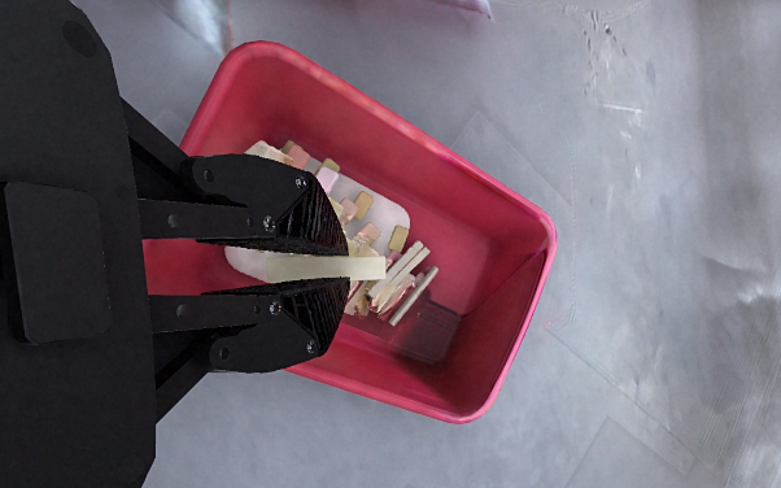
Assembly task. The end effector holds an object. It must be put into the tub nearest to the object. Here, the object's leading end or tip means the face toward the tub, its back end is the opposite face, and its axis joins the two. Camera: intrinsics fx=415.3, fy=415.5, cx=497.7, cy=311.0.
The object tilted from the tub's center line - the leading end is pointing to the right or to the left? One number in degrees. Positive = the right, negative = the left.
-1
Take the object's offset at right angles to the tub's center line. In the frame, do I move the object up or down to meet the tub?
up
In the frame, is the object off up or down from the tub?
down
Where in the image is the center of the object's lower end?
[329, 269]
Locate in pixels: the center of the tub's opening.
[382, 258]
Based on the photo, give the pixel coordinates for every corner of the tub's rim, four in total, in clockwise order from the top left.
[252, 34], [562, 229], [478, 422], [116, 302]
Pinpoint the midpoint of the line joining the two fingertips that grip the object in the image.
[340, 266]
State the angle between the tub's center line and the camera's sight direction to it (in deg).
9°
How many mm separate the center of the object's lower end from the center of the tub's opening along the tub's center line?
Hard to tell when looking along the axis: about 0 to 22 mm. A side view would help.
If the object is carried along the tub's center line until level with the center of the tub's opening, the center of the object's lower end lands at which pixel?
[329, 269]
